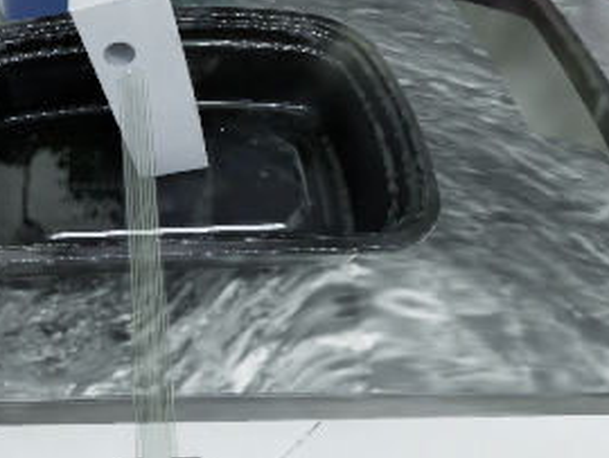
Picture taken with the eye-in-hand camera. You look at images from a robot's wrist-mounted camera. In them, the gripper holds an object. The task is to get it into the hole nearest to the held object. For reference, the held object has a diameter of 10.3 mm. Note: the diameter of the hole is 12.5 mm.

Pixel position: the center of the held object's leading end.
(132, 78)
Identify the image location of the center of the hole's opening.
(119, 54)
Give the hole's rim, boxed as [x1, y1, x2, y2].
[102, 41, 135, 66]
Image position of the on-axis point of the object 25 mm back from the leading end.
(135, 121)
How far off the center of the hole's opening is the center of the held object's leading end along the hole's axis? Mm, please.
13.5 mm
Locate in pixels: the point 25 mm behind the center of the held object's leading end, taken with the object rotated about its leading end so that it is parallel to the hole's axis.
(136, 122)
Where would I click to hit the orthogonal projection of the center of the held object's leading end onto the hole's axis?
(120, 75)
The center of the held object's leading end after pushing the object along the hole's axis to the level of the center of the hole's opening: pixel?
(130, 57)
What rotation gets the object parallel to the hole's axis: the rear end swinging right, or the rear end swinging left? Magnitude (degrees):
0.7° right
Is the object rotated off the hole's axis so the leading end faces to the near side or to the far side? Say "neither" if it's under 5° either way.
neither
